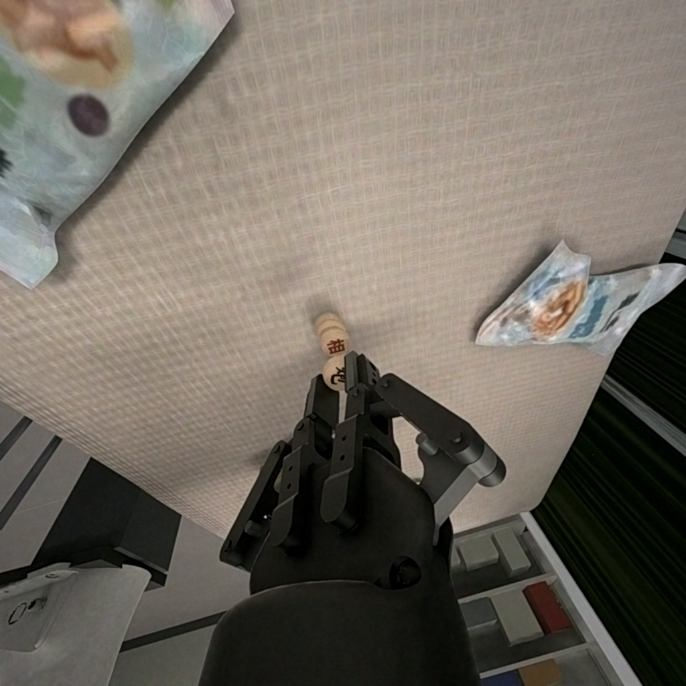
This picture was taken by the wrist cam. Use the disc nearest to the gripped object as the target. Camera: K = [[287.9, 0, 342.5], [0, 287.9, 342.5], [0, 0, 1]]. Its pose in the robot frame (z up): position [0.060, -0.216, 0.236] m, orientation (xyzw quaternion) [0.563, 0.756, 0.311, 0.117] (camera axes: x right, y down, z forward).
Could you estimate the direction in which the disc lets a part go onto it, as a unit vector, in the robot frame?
[0.00, 0.00, -1.00]

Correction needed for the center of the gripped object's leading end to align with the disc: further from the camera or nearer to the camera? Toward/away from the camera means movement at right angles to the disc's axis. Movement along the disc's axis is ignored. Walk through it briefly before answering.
Leading end at (341, 368), disc at (336, 346)
Gap along the axis ≈ 34.6 mm
Pushed straight on, it lands at (334, 339)
Its miss has a component of 7.0 px nearer to the camera
Scale that way ≈ 0.98 px/mm
Offset = 7.0 / 0.98 = 7.1 mm
Answer: Further

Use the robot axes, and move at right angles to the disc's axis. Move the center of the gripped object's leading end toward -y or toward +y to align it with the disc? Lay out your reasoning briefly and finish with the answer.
Move to the right ≈ 0.2 mm, along [-0.50, 0.86, 0.00]
Move further from the camera ≈ 7.1 mm, along [0.86, 0.50, 0.00]
y: 0.2 × 0.86 + 7.1 × 0.5 = 3.7 mm
Answer: +y

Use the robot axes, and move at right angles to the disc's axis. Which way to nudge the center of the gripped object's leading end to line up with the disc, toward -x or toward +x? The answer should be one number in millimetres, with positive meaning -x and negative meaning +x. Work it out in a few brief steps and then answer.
Move to the right ≈ 0.2 mm, along [-0.50, 0.86, 0.00]
Move further from the camera ≈ 7.1 mm, along [0.86, 0.50, 0.00]
x: 0.2 × -0.5 + 7.1 × 0.86 = 6.0 mm
Answer: -6.0

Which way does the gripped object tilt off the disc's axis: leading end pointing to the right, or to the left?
Right

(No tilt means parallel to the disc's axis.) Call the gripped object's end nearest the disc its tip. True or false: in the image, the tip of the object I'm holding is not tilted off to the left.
True

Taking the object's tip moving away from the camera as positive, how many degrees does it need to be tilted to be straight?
-13°

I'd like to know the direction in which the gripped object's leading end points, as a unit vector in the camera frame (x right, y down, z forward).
[0.07, -0.47, 0.88]

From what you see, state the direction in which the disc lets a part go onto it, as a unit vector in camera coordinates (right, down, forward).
[-0.17, -0.60, 0.78]

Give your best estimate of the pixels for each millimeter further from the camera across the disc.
1.0
